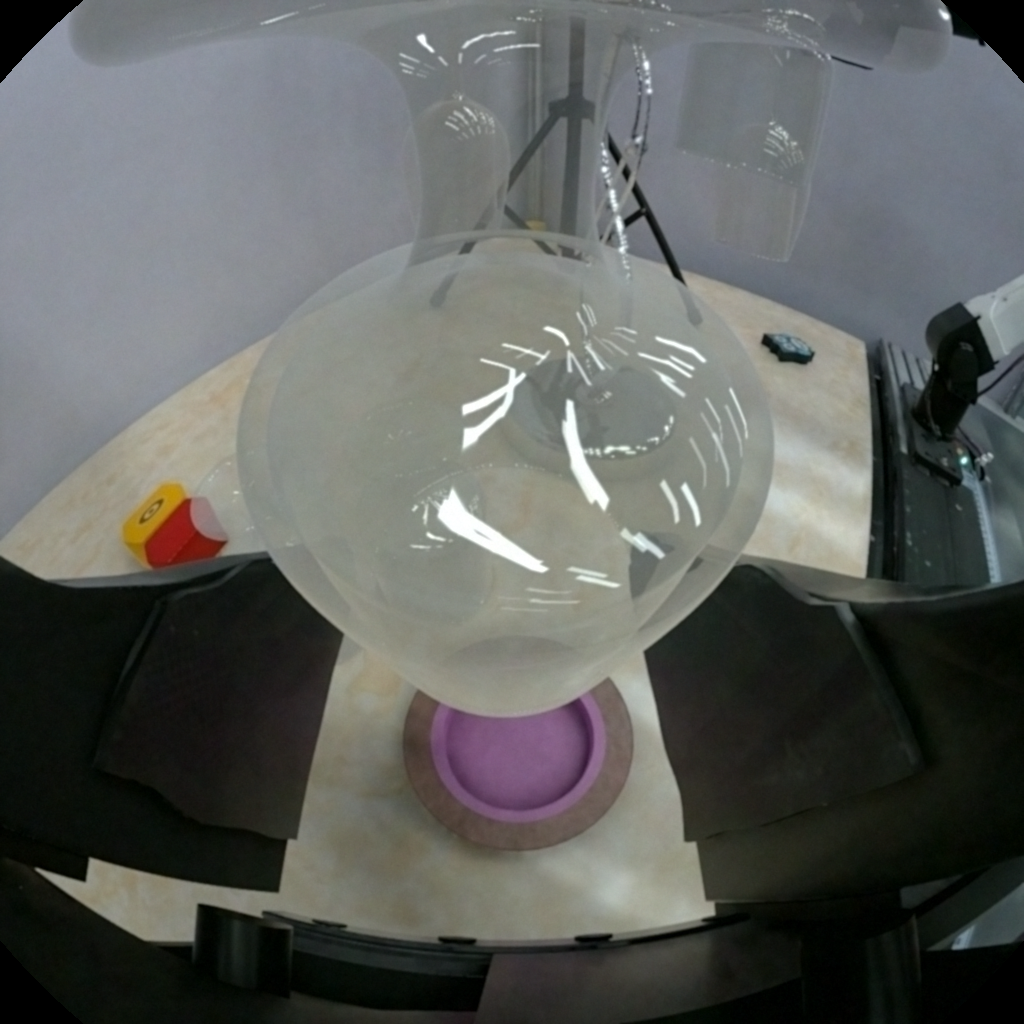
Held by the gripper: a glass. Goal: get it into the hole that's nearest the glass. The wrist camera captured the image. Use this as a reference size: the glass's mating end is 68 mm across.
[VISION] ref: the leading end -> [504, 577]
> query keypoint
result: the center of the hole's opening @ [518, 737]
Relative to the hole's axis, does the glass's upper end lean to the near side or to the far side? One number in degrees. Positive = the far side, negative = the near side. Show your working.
Leading end at [504, 577]
50 mm back along its center line: [505, 456]
If it were straight, that would be at [501, 407]
The difference has a component of 42.7 px to the near side
At about 3.92 px/mm, that's 42.7 / 3.92 = 10.9 mm
Its upper end leans asin(10.9 / 50) = 13° that way, so its leading end points to the far side
Answer: -13
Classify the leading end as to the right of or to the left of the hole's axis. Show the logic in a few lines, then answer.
Leading end at [504, 577], hole at [518, 737]
Gap along the axis ≈ 115.4 mm
Pushed straight in, it lands at [508, 713]
Its miss has a component of 10.5 px left
Scale that way ≈ 2.2 px/mm
Offset = 10.5 / 2.2 = 4.8 mm
Answer: Left
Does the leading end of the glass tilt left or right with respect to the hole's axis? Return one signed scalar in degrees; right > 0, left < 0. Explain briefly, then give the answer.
Leading end at [504, 577]
50 mm back along its center line: [505, 456]
If it were straight, that would be at [501, 407]
The difference has a component of 6.0 px right
At about 6.37 px/mm, that's 6.0 / 6.37 = 0.9 mm
Its upper end leans asin(0.9 / 50) = 1° that way, so its leading end points left
Answer: -1
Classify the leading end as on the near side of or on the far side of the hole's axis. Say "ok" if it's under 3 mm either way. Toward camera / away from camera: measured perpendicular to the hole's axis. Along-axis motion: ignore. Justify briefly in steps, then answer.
Leading end at [504, 577], hole at [518, 737]
Gap along the axis ≈ 115.4 mm
Pushed straight in, it lands at [508, 713]
Its miss has a component of 23.5 px to the far side
Scale that way ≈ 2.05 px/mm
Offset = 23.5 / 2.05 = 11.5 mm
Answer: Far side
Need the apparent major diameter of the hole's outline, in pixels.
152 px
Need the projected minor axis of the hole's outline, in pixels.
141 px
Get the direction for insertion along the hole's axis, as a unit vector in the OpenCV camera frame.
[0.00, 0.67, 0.75]
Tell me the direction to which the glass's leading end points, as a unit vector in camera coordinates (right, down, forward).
[-0.02, 0.49, 0.87]
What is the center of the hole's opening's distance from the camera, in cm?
21.6 cm
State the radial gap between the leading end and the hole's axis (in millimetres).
12.4 mm
